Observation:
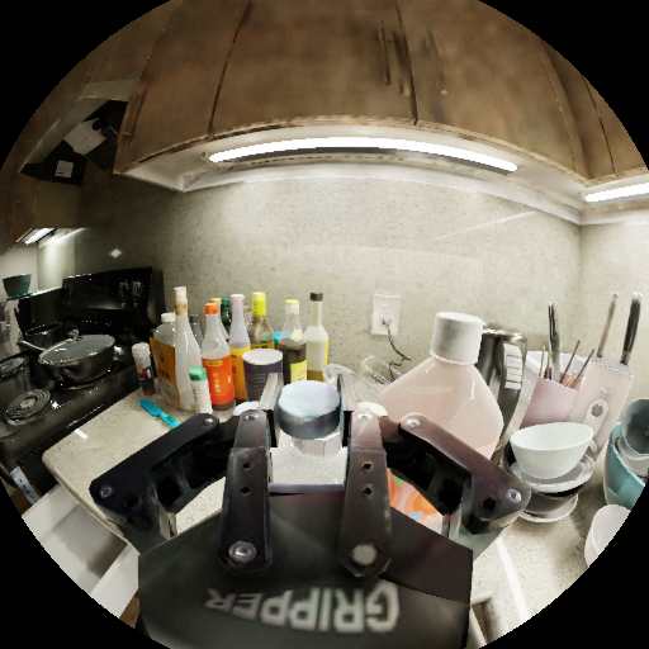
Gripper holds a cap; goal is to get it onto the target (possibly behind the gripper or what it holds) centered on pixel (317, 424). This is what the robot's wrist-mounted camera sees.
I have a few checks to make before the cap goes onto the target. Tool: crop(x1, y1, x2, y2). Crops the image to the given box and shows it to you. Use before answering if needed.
crop(240, 360, 370, 490)
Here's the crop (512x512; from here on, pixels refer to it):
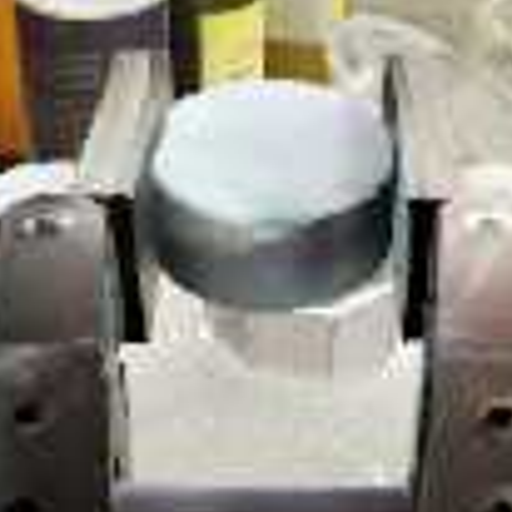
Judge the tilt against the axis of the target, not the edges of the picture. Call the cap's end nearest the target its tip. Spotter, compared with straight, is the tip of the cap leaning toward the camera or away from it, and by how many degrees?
Away from the camera, 4.8°
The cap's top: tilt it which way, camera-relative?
Away from the camera.
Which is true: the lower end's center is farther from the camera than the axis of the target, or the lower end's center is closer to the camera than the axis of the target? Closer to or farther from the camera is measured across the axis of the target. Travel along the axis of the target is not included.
Farther
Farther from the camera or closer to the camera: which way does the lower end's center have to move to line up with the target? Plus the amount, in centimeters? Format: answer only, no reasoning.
0.2 cm closer
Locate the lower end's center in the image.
(269, 230)
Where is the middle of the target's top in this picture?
(306, 252)
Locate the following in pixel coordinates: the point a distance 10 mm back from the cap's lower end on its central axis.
(269, 170)
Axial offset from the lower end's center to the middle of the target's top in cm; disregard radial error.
0.2 cm
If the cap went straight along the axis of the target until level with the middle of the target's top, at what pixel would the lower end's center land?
(269, 242)
